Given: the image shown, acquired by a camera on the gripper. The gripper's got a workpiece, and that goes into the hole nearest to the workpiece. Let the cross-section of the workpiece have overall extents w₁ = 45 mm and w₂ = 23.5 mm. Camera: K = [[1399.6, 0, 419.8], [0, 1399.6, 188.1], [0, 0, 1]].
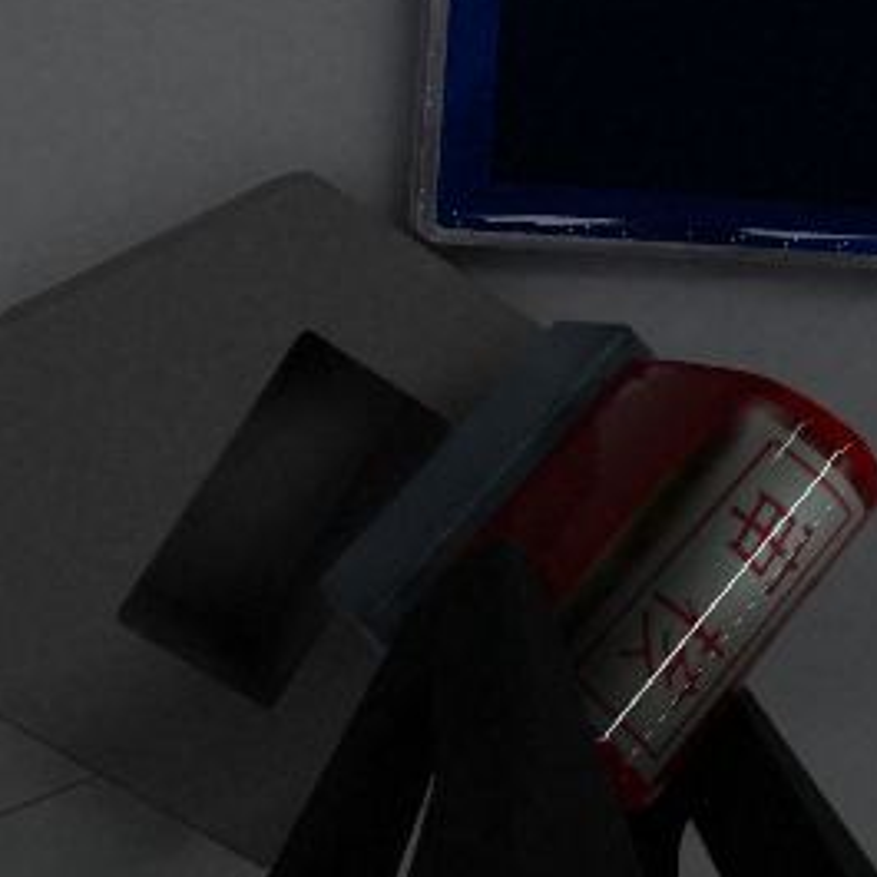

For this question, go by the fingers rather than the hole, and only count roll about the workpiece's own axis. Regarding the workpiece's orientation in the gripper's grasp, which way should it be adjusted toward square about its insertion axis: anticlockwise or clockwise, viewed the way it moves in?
Anticlockwise
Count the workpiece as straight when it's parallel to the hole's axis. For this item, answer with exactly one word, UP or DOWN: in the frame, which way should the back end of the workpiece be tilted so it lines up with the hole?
DOWN
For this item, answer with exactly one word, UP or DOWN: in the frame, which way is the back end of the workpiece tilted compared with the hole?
UP
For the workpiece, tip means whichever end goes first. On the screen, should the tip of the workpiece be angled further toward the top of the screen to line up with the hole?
Yes
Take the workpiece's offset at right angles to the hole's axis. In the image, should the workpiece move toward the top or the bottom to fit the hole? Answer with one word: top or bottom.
bottom
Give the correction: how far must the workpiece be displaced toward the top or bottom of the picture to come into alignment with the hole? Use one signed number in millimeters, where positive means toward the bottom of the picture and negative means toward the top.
+6.3 mm
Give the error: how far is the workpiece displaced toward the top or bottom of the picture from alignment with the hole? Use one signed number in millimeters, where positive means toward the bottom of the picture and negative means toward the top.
-6.3 mm
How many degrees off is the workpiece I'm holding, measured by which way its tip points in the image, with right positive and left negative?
-7°
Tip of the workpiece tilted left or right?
Left
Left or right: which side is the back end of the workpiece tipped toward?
Right
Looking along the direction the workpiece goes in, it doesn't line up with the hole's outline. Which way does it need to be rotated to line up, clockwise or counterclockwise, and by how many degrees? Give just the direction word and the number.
counterclockwise 13
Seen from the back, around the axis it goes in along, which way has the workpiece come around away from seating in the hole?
Clockwise
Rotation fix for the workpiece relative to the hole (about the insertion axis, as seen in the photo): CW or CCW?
CCW
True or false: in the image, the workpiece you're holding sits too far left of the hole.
False
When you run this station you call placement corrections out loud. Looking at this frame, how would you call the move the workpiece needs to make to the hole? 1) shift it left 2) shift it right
1
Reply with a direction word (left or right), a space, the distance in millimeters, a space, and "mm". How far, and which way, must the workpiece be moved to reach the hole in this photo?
left 23.3 mm
